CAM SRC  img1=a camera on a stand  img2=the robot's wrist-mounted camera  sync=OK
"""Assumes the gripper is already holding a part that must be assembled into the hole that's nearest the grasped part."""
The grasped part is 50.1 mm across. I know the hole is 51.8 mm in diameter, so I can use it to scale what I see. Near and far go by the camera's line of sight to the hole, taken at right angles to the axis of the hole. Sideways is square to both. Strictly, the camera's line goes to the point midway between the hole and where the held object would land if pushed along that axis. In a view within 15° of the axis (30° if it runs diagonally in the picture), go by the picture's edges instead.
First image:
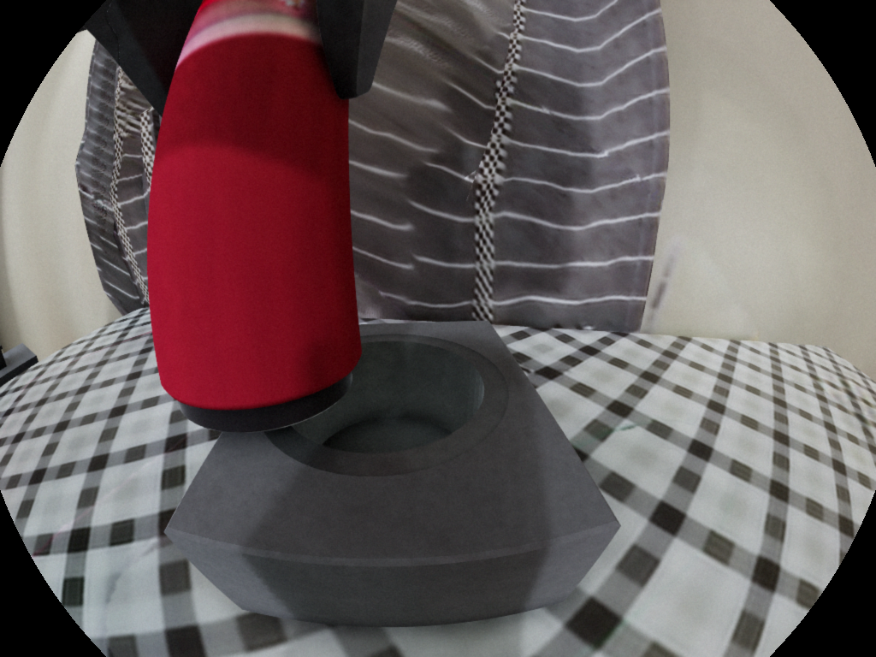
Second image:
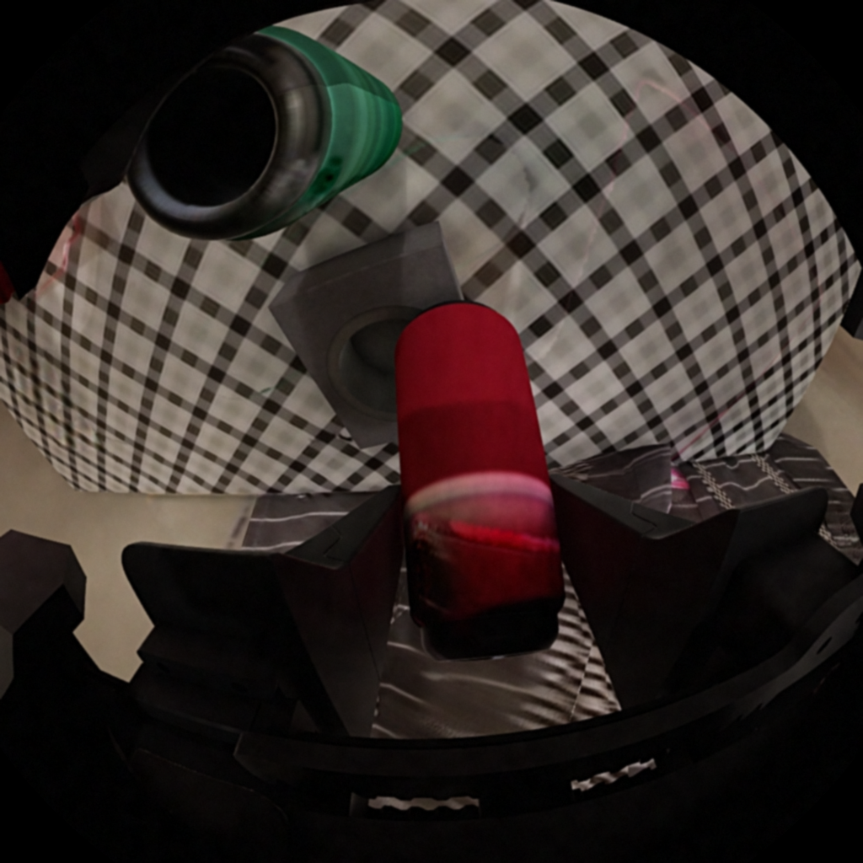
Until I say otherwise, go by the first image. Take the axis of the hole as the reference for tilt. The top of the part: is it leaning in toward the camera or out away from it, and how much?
Out away from the camera, 6 degrees
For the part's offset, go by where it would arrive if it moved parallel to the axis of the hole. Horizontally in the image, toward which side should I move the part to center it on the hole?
The right.
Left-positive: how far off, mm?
29 mm
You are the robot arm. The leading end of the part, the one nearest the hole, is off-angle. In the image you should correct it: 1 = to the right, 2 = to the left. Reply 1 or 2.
1
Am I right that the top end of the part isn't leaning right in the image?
No
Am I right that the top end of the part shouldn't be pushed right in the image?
Yes
